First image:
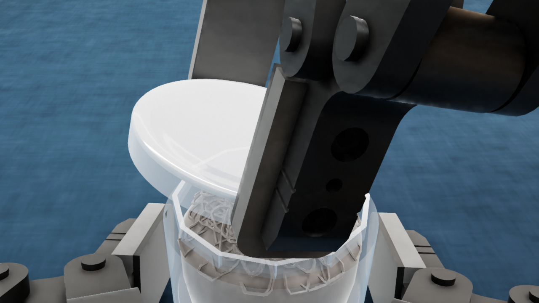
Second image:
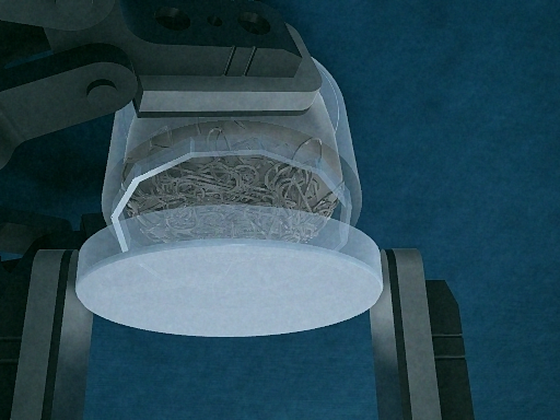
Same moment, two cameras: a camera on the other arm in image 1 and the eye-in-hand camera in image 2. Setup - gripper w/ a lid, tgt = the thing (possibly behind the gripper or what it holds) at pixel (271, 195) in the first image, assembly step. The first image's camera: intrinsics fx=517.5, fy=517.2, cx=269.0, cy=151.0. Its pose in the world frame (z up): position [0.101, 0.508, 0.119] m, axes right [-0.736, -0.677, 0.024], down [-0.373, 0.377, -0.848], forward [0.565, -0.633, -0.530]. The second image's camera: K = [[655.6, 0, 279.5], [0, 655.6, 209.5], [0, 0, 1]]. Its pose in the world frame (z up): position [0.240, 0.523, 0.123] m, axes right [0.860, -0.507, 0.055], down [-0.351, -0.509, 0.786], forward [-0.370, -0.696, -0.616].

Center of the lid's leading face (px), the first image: (249, 155)
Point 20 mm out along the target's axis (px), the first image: (273, 131)
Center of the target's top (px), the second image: (233, 230)
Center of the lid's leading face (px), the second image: (231, 267)
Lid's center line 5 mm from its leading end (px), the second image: (231, 291)
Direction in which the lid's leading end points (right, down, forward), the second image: [-0.03, -0.91, 0.42]
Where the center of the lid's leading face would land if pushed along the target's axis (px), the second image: (231, 213)
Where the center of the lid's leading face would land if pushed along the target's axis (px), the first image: (249, 199)
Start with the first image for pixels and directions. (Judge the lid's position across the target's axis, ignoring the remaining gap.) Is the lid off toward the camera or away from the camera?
toward the camera
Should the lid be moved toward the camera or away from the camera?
away from the camera
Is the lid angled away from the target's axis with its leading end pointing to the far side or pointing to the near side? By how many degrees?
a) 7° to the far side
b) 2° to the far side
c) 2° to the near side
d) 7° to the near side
c
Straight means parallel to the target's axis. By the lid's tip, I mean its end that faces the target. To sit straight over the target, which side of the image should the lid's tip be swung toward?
Right
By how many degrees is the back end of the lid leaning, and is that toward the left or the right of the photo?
13°, toward the right.
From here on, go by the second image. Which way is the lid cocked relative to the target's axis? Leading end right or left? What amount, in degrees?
1° right
